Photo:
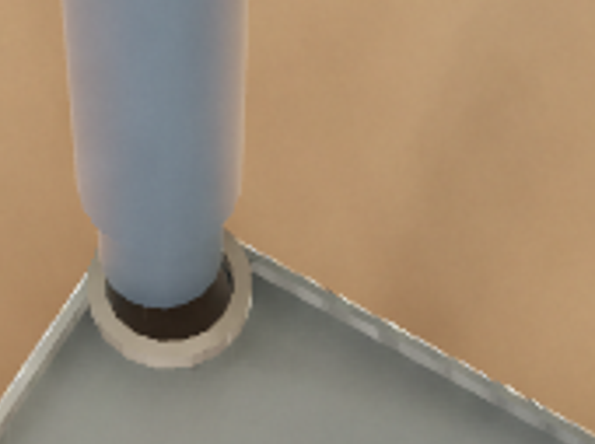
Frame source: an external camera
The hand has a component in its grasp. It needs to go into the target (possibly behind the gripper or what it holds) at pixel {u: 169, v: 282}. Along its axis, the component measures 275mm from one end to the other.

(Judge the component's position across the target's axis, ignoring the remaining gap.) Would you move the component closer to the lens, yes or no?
Yes
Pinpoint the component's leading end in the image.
[160, 251]
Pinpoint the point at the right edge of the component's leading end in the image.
[223, 248]
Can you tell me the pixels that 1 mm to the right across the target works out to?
9.9
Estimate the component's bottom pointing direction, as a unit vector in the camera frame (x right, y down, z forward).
[0.10, 0.38, 0.92]
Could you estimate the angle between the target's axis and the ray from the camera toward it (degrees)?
23 degrees
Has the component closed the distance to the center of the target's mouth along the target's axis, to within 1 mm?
yes
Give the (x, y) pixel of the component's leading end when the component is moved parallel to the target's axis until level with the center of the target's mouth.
[161, 253]
